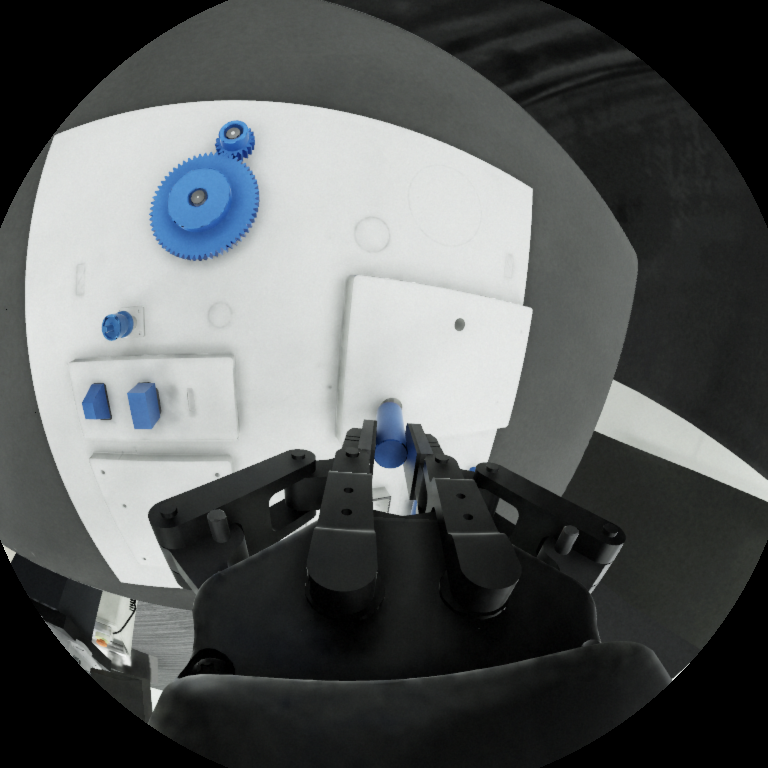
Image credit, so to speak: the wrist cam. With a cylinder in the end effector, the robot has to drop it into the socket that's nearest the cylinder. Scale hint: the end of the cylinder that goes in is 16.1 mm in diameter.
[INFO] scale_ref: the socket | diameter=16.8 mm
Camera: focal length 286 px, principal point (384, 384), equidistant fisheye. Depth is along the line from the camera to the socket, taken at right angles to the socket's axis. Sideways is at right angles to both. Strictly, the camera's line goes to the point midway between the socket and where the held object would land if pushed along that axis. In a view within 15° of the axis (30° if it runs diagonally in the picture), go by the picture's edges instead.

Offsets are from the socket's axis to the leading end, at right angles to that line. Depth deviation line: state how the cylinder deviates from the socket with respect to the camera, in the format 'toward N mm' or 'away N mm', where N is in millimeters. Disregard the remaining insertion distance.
toward 2.2 mm
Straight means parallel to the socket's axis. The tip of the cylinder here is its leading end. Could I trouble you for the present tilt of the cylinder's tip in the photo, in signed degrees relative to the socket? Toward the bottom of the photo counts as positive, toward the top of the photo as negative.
-15°
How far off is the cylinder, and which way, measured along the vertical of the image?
1.9 mm toward the bottom
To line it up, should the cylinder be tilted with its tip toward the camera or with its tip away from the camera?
Tilt it 17° with its tip toward the camera.
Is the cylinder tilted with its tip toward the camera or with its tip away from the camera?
It's tilted 17° with its tip away from the camera.
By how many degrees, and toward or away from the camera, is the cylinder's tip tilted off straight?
17 degrees, away from the camera.
